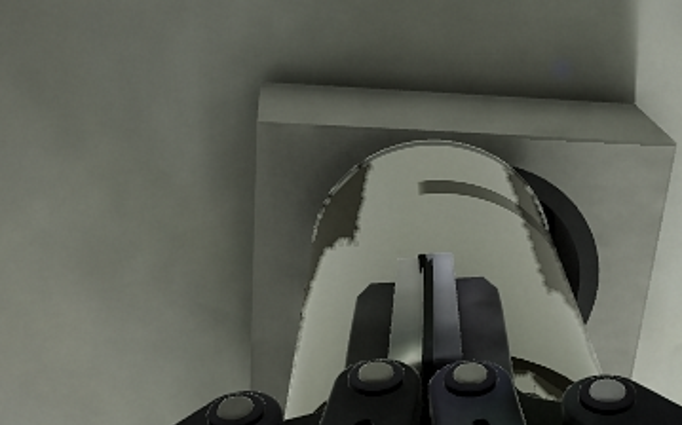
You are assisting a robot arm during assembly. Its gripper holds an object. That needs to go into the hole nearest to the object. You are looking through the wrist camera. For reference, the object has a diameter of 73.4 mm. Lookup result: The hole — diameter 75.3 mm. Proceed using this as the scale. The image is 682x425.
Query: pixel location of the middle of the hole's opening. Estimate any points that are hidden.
[470, 286]
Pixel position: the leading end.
[431, 253]
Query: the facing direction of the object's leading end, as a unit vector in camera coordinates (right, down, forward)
[-0.07, -0.39, 0.92]
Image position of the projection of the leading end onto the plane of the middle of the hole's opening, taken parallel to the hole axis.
[424, 229]
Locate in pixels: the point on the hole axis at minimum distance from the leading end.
[480, 313]
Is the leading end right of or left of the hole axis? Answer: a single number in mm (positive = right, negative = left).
-9
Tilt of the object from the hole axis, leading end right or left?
right
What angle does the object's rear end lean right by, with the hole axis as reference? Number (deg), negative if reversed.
-4.6
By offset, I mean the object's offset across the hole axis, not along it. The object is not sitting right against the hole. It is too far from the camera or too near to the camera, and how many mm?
Too near to the camera, by 26 mm.
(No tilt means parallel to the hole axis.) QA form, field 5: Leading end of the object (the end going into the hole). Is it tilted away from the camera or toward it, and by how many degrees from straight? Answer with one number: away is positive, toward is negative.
1.8°
